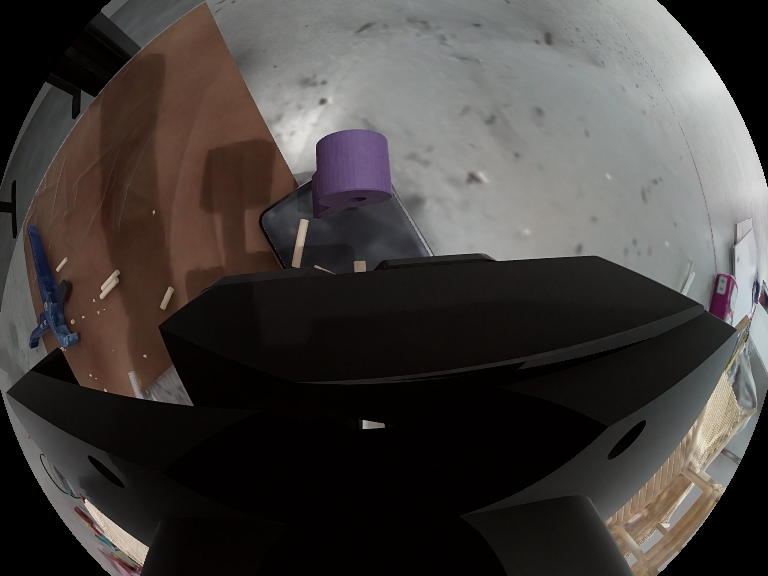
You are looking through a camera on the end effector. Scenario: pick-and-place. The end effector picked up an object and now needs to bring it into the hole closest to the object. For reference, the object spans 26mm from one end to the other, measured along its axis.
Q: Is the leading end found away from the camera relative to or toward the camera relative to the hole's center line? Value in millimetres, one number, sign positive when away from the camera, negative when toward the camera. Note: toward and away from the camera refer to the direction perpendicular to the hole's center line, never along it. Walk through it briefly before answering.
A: Leading end at (359, 261), hole at (355, 199)
Gap along the axis ≈ 26.1 mm
Pushed straight in, it lands at (354, 198)
Its miss has a component of 0.8 px toward the camera
Scale that way ≈ 0.54 px/mm
Offset = 0.8 / 0.54 = 1.5 mm
Answer: -1.5
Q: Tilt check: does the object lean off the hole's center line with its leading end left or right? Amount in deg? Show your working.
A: Leading end at (359, 261)
10 mm back along its center line: (361, 285)
If it were straight, that would be at (361, 285)
The difference has a component of 0.1 px right
At about 2.43 px/mm, that's 0.1 / 2.43 = 0.0 mm
Its back end leans asin(0.0 / 10) = 0° that way
Answer: 0 degrees
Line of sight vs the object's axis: 90 degrees
